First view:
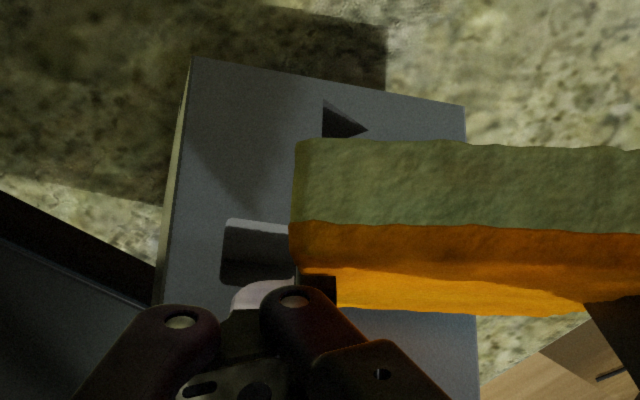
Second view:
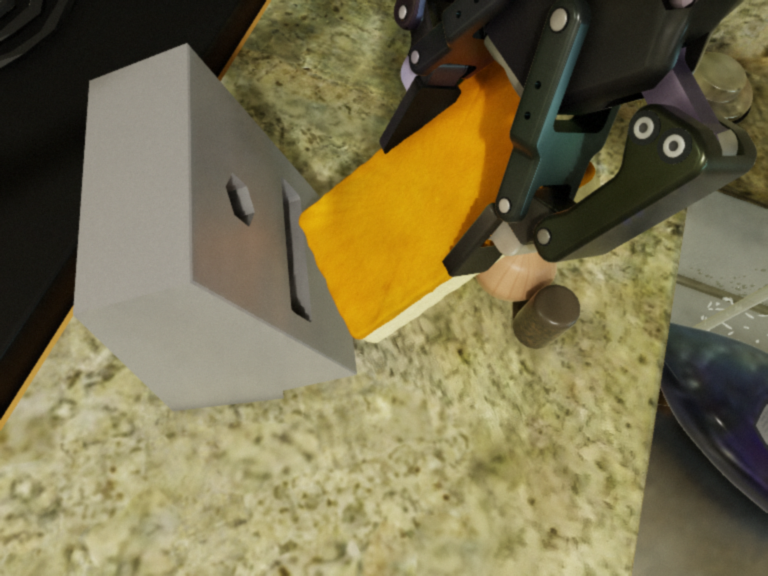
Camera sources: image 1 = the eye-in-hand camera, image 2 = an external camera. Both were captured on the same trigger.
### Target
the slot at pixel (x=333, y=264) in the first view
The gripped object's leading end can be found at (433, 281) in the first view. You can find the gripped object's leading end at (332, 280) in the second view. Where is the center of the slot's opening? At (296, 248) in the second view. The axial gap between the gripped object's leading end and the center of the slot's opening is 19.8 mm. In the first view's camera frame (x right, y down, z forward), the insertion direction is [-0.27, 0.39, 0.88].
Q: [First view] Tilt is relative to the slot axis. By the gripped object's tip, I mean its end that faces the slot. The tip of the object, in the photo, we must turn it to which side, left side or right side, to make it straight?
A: left
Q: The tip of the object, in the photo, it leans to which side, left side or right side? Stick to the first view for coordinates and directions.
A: right
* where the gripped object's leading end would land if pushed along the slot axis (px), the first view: (408, 299)
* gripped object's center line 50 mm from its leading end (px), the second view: (419, 215)
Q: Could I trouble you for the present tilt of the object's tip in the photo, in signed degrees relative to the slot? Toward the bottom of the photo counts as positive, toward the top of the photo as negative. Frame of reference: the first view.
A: -12°
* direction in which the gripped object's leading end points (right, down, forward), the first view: [0.04, 0.21, 0.98]
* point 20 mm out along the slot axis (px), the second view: (333, 238)
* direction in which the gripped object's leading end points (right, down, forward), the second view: [-0.77, 0.56, 0.30]
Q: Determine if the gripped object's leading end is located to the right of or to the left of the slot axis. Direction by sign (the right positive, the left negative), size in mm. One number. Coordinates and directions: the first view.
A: 25.5
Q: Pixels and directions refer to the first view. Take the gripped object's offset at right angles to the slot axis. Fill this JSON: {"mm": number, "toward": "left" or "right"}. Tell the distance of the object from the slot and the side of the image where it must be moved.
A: {"mm": 25.5, "toward": "left"}
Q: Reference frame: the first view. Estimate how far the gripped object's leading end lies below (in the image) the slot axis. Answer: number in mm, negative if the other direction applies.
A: 9.7
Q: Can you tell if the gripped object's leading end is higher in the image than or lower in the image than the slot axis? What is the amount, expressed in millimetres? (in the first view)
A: lower, 9.7 mm
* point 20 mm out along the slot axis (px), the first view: (352, 243)
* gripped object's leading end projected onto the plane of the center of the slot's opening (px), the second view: (292, 291)
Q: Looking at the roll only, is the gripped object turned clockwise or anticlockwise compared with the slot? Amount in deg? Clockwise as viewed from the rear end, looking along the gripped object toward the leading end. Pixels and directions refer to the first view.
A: anticlockwise, 1 deg
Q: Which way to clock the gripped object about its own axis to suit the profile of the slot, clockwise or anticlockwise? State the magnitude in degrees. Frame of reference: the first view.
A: clockwise, 1 deg
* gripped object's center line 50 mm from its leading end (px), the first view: (457, 259)
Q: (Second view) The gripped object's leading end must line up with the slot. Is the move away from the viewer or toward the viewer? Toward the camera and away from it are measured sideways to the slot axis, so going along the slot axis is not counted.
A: away
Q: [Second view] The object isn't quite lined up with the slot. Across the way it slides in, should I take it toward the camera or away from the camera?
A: away
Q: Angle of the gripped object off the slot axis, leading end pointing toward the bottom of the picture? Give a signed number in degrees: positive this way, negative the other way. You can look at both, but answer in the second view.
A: 21
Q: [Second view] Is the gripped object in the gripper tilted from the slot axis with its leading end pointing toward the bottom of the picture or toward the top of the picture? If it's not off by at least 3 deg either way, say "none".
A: down
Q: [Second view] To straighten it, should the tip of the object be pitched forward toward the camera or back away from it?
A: The tip should be pitched forward toward the camera.
